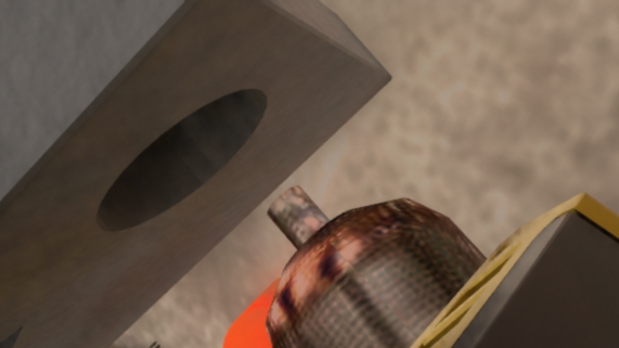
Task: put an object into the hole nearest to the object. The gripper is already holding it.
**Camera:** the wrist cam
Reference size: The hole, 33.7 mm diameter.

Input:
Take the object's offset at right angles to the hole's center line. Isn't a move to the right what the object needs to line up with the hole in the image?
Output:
No
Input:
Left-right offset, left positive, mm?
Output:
-8 mm
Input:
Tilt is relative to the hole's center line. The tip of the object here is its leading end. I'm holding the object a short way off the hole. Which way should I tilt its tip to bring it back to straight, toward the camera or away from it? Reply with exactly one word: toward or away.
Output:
toward
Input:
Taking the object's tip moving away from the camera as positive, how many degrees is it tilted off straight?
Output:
6.3°
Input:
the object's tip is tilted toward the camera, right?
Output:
no
